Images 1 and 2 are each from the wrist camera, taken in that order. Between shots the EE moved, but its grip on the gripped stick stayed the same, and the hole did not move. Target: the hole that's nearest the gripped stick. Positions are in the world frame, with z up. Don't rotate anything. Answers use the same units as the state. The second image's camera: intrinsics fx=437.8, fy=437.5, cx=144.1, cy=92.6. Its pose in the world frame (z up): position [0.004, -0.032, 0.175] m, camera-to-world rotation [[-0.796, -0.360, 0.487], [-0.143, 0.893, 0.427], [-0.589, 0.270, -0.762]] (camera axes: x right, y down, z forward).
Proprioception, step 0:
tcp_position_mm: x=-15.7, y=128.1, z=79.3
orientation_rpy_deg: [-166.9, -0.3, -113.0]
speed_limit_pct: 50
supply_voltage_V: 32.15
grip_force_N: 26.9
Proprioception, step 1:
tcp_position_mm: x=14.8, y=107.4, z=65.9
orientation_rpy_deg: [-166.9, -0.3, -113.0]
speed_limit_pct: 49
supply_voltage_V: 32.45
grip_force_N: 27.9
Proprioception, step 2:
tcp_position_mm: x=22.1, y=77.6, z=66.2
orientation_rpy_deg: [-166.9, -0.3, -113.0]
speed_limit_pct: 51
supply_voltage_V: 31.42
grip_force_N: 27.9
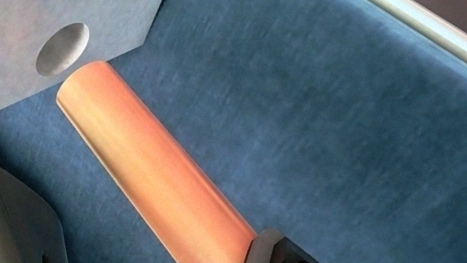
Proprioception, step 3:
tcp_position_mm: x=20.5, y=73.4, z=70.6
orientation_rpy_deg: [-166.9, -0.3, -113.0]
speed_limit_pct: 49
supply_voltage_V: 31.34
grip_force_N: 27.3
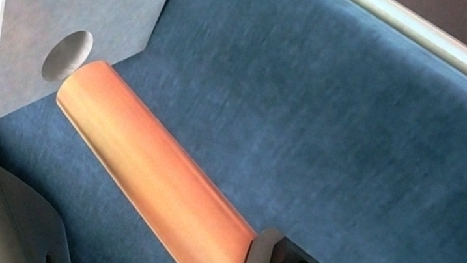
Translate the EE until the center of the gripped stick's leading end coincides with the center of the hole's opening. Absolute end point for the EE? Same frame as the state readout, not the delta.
x=33.6, y=68.1, z=66.1

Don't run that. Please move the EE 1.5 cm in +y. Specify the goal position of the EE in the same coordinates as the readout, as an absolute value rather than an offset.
x=20.5, y=88.4, z=70.6

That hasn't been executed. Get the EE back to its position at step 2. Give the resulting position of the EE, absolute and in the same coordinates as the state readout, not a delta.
x=22.1, y=77.6, z=66.2
